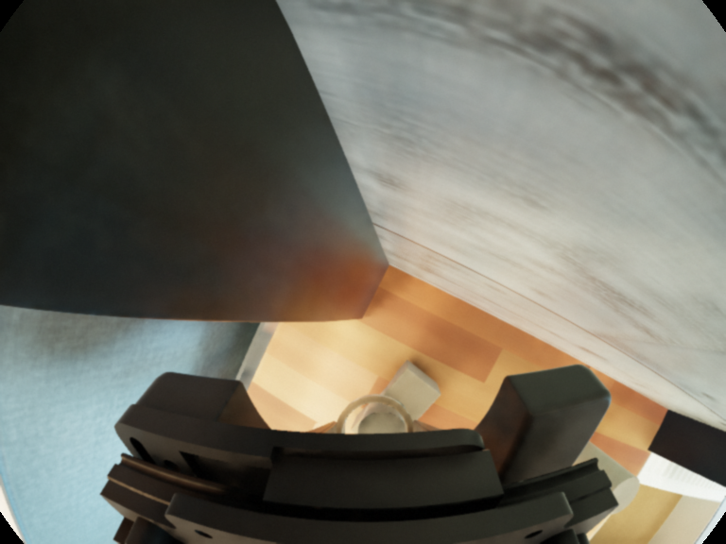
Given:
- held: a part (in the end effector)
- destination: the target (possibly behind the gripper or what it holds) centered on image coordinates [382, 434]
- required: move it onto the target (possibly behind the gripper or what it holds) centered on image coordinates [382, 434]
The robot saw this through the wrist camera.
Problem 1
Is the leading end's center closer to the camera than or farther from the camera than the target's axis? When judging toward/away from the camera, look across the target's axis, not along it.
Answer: Closer
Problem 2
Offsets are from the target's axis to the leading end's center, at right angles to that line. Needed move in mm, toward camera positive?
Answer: -4.9 mm
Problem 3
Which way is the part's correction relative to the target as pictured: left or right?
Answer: Right
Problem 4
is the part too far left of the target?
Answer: yes
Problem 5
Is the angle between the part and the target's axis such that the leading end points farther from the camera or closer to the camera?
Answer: Farther
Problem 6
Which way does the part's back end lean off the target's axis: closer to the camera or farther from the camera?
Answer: Closer
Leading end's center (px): (374, 428)
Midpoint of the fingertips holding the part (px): (373, 427)
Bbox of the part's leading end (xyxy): [338, 394, 411, 462]
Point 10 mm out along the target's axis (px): (380, 441)
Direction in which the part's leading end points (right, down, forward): [0.04, 0.34, 0.94]
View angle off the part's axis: 10°
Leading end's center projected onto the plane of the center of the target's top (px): (375, 425)
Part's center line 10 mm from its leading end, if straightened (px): (372, 436)
